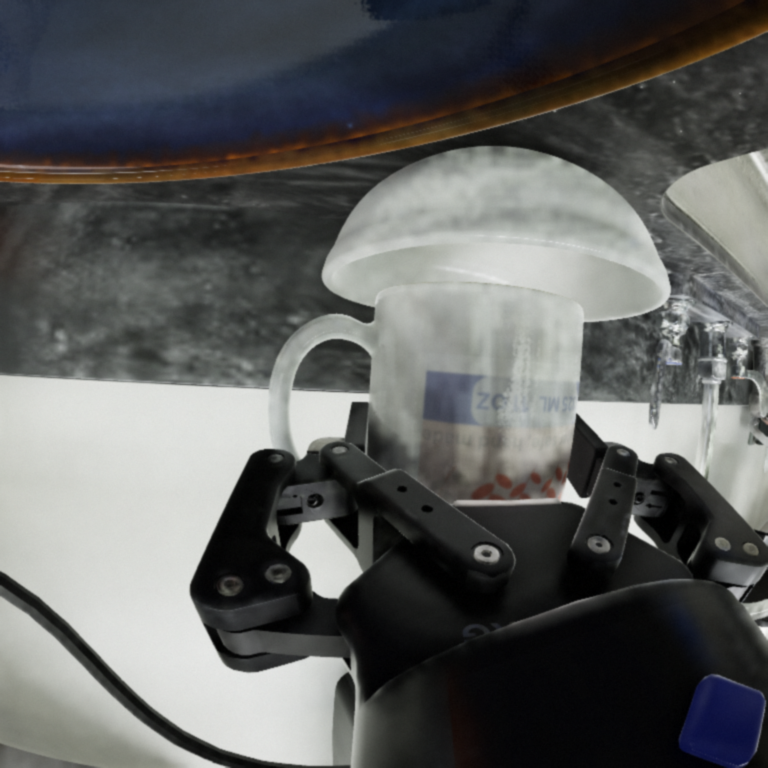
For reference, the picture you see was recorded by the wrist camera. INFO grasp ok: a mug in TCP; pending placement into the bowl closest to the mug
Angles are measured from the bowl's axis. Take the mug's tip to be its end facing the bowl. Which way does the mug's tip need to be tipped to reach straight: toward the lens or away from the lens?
Away from the lens, by 2°.
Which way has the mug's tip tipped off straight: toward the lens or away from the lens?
Toward the lens, by 2°.
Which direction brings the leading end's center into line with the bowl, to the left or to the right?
right
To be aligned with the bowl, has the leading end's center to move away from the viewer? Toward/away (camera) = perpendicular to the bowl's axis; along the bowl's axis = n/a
yes
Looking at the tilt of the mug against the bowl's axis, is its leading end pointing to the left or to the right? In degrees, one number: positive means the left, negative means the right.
-1
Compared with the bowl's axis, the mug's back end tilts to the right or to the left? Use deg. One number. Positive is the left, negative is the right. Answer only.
+1
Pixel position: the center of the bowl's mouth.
(496, 297)
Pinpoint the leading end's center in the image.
(479, 302)
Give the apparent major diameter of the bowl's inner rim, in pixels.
330
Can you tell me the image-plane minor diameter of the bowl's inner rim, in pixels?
76
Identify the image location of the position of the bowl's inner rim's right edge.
(647, 310)
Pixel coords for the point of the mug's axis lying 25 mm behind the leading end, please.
(475, 365)
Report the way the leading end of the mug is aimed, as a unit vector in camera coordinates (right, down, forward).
[0.07, -1.00, -0.07]
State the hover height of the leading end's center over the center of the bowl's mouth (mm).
3.9
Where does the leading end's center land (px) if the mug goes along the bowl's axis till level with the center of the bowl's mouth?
(480, 292)
